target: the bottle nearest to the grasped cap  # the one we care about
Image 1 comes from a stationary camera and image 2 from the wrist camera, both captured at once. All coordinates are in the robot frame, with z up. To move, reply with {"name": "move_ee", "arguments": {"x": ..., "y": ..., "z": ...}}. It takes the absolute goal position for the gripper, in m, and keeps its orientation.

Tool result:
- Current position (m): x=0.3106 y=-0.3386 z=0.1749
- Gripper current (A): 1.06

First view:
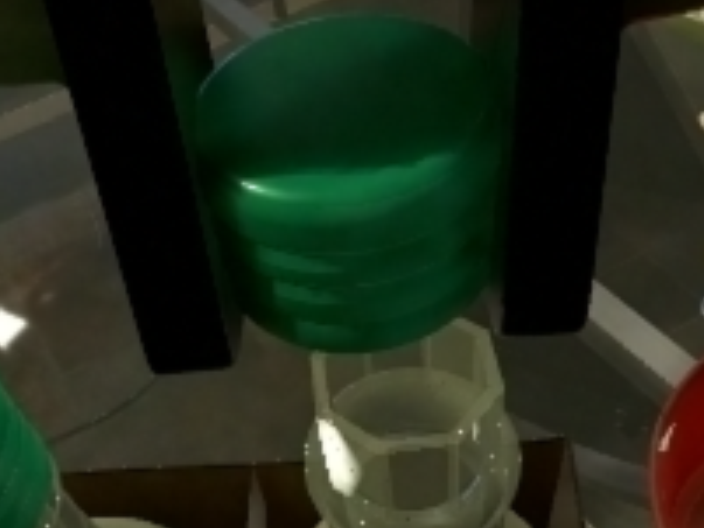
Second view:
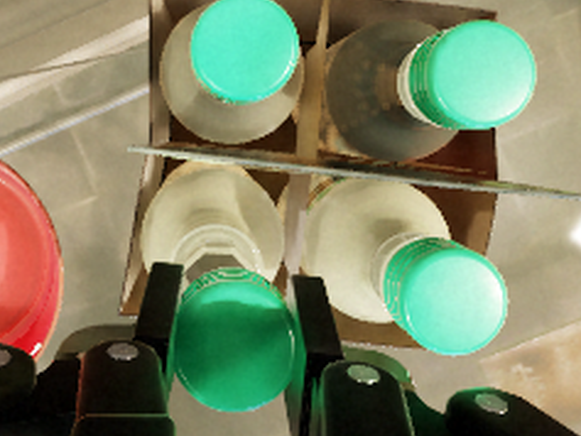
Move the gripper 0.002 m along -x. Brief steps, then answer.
Now at x=0.3106 y=-0.3386 z=0.1749
Move by x=-0.0020 y=0.0000 z=0.0000
x: 0.3106 - 0.0020 = 0.3086
y: -0.3386 + 0.0000 = -0.3386
z: 0.1749 + 0.0000 = 0.1749
=> {"name": "move_ee", "arguments": {"x": 0.3086, "y": -0.3386, "z": 0.1749}}
